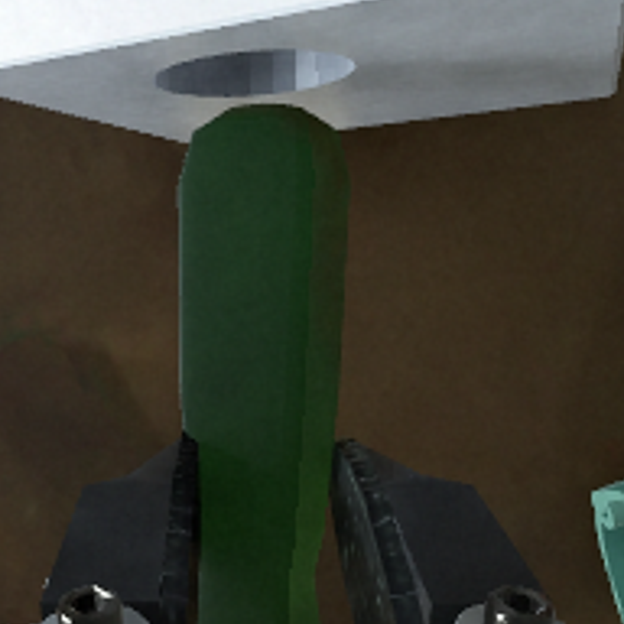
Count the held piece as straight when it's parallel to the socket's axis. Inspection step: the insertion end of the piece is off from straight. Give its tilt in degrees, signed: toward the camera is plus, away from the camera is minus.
-3°
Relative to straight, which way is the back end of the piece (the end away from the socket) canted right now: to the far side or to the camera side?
Camera side
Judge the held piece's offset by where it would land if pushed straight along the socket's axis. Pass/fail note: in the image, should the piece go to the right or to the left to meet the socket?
To the left
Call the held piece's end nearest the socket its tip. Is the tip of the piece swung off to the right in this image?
Yes.
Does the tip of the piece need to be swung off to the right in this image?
No.
